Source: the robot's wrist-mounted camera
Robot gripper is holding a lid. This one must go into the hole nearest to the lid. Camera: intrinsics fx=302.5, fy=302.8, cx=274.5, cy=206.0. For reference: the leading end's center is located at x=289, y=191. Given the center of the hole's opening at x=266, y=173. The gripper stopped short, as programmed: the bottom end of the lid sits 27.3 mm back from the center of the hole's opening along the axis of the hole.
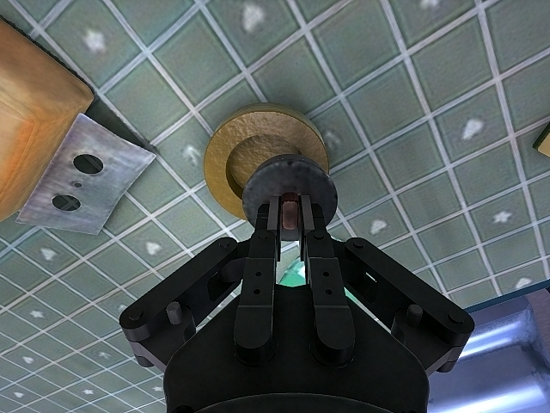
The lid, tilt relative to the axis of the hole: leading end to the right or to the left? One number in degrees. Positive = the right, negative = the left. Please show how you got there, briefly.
Leading end at x=289, y=191
20 mm back along its center line: x=289, y=206
If it were straight, that would be at x=290, y=207
The difference has a component of 0.2 px to the left
At about 1.59 px/mm, that's 0.2 / 1.59 = 0.1 mm
Its back end leans asin(0.1 / 20) = 0° that way
=> 0
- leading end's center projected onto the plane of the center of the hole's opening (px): x=288, y=173
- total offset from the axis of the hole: 16.8 mm
